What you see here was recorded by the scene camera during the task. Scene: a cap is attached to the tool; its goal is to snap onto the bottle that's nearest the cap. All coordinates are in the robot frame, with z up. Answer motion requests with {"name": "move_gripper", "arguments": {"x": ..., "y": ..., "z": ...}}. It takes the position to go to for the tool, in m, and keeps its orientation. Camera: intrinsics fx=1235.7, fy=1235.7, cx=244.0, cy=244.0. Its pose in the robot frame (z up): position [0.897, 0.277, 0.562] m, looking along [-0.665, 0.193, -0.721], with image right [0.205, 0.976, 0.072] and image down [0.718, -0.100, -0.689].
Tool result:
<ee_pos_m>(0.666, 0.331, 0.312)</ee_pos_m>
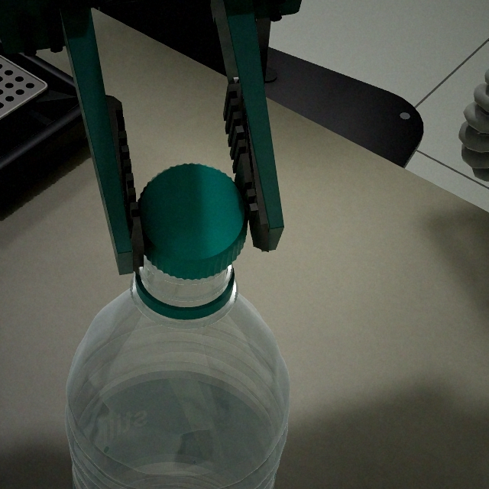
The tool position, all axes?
(0.666, 0.331, 0.312)
